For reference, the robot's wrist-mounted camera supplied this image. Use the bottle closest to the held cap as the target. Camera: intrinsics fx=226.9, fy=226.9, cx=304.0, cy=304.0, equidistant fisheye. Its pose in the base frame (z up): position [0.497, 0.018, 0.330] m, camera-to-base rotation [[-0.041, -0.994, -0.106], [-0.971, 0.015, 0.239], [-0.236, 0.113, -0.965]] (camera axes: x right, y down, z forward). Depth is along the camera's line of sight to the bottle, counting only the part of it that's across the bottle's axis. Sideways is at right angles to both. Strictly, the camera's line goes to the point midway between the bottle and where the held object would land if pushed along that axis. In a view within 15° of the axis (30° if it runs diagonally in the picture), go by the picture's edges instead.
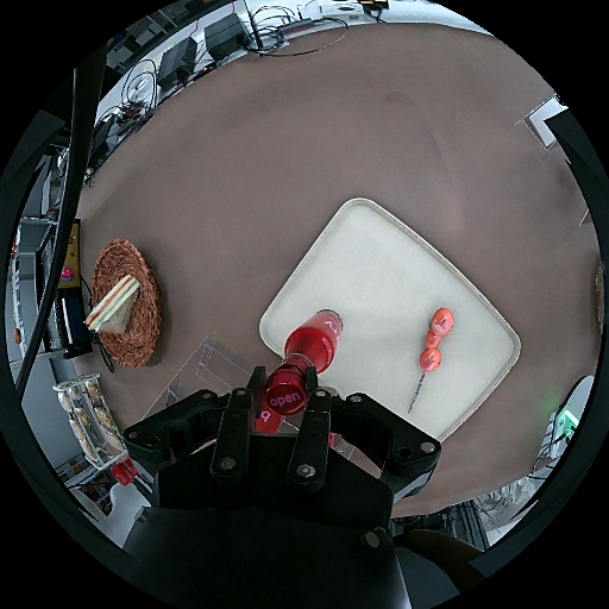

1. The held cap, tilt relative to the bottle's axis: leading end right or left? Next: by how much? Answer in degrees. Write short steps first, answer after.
Leading end at (286, 387)
10 mm back along its center line: (285, 394)
If it were straight, that would be at (282, 393)
The difference has a component of 3.6 px right
At about 1.5 px/mm, that's 3.6 / 1.5 = 2.4 mm
Its rear end leans asin(2.4 / 10) = 14° that way, so its leading end points left
Answer: left, 14°
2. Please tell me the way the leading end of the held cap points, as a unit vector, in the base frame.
[0.05, 0.26, -0.97]
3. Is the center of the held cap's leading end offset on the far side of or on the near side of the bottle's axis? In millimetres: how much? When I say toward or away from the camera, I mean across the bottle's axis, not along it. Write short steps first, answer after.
Leading end at (286, 387), bottle at (289, 378)
Gap along the axis ≈ 4.3 mm
Pushed straight on, it lands at (288, 384)
Its miss has a component of 5.6 px to the far side
Scale that way ≈ 1.17 px/mm
Offset = 5.6 / 1.17 = 4.8 mm
Answer: far side, 4.8 mm
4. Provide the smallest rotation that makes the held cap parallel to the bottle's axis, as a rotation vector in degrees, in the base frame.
[-15, 3, 0]
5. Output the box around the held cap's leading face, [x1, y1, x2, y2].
[266, 368, 307, 403]
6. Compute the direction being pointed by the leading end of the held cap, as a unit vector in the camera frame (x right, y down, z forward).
[-0.02, -0.16, 0.99]
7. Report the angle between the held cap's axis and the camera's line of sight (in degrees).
30°
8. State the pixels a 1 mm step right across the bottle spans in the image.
1.4
